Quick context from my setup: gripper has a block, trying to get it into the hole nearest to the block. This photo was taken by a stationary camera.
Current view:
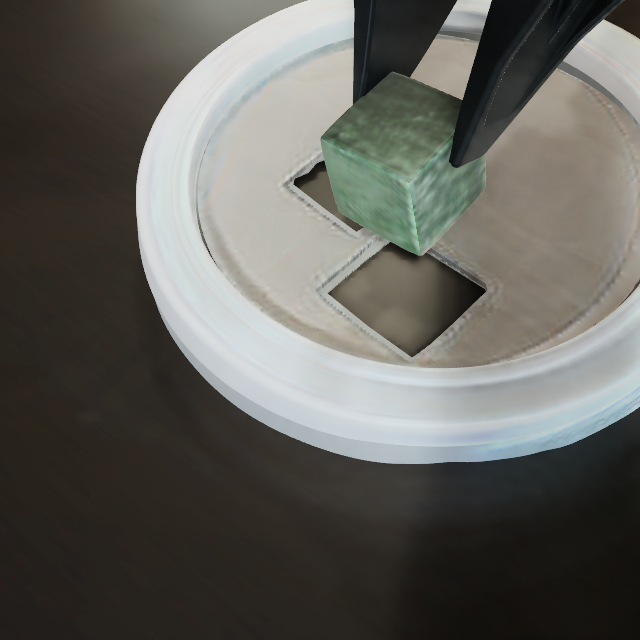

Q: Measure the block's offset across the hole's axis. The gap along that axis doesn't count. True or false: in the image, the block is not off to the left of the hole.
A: True
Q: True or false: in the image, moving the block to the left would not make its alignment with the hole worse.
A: True
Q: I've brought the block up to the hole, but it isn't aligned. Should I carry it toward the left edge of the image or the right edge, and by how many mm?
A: The left edge, 1.8 mm
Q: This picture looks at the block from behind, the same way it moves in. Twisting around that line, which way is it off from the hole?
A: Counterclockwise.
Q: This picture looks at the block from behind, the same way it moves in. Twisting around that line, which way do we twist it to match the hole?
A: Clockwise.
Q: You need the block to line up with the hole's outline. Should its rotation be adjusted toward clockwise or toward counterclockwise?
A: It should be adjusted toward clockwise.
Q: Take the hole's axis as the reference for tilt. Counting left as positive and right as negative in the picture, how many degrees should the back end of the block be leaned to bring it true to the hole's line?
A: -8°
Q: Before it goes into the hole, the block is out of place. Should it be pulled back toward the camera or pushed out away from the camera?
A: Pulled back
